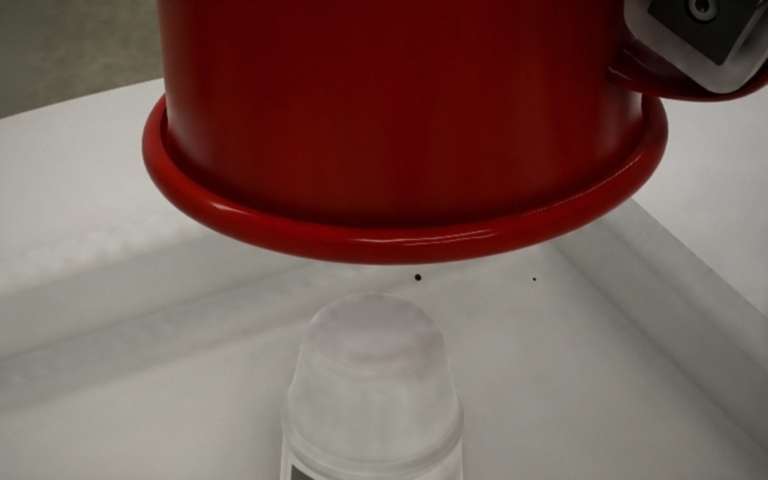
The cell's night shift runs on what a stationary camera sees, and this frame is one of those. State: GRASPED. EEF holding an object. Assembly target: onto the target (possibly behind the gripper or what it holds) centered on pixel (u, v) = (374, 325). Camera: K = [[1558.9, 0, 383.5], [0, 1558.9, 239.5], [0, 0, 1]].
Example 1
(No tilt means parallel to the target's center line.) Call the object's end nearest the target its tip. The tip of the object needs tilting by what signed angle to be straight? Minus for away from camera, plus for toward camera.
-6°
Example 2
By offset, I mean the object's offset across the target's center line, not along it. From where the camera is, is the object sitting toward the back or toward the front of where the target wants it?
front
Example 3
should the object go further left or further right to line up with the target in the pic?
further left
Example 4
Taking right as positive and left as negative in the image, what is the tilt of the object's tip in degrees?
4°
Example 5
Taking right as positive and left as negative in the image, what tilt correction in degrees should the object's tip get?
-4°
